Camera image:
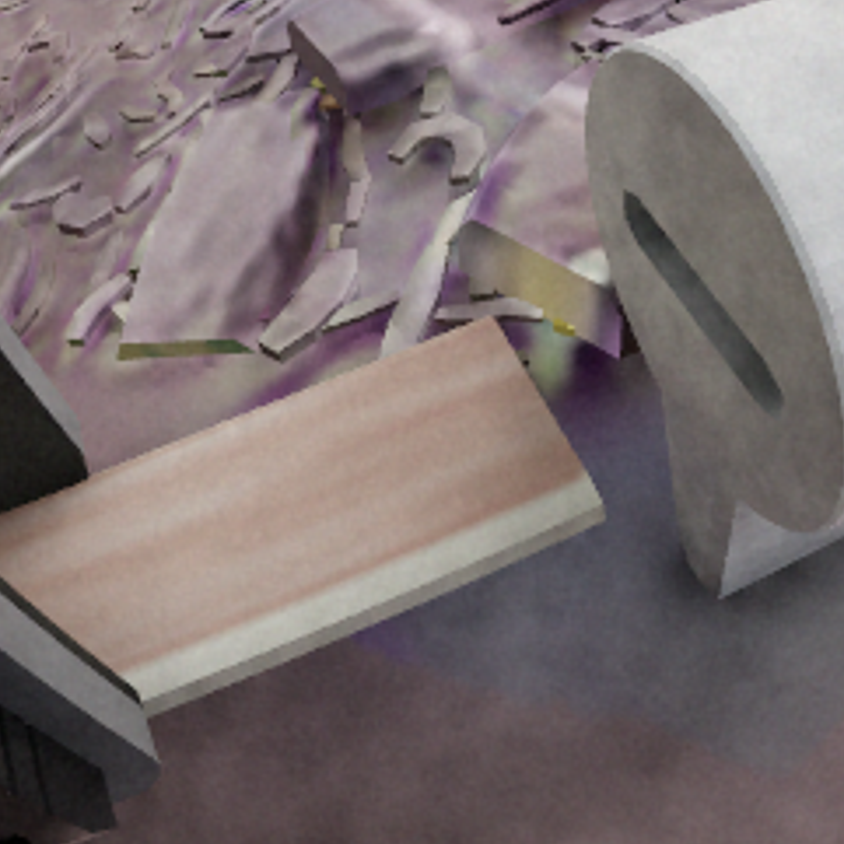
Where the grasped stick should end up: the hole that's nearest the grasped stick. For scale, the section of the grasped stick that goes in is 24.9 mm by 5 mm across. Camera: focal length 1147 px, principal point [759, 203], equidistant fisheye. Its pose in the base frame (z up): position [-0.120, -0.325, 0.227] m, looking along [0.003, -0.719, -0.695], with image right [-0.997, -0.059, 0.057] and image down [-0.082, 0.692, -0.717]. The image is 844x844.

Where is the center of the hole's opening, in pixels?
[696, 298]
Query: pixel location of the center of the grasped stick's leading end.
[543, 412]
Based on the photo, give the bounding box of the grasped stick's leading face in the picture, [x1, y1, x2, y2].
[491, 316, 603, 518]
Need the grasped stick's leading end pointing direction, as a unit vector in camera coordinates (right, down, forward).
[0.85, -0.34, 0.40]
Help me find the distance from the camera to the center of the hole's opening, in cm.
9.4 cm
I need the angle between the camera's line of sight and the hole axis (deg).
70.3
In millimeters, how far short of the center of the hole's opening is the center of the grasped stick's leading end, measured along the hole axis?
12.1 mm
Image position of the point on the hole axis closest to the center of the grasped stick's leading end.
[562, 354]
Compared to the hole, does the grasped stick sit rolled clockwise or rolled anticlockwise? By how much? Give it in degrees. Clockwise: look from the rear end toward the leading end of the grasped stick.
0.8 degrees anticlockwise
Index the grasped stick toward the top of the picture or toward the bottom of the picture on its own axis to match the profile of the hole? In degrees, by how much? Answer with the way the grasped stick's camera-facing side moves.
0.8 degrees down
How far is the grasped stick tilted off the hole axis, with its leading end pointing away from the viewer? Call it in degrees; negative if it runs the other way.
-0.6
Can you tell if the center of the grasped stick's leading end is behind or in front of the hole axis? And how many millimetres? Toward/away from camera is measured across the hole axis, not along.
17.3 mm behind
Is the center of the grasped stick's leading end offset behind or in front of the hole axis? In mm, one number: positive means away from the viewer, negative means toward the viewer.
17.3
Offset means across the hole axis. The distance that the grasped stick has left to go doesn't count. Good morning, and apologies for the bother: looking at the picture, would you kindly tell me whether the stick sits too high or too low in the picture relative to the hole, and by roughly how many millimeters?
Too low, by 3.9 mm
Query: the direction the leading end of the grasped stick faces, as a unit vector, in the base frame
[-0.82, -0.58, 0.01]
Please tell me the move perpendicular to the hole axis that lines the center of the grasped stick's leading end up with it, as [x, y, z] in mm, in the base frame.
[-4.0, 5.6, 16.3]
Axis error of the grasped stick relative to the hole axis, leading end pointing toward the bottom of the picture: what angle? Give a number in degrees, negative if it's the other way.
-0.3
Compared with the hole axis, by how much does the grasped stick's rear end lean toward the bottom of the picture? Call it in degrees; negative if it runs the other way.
0.3
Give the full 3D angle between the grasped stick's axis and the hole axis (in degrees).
0.7
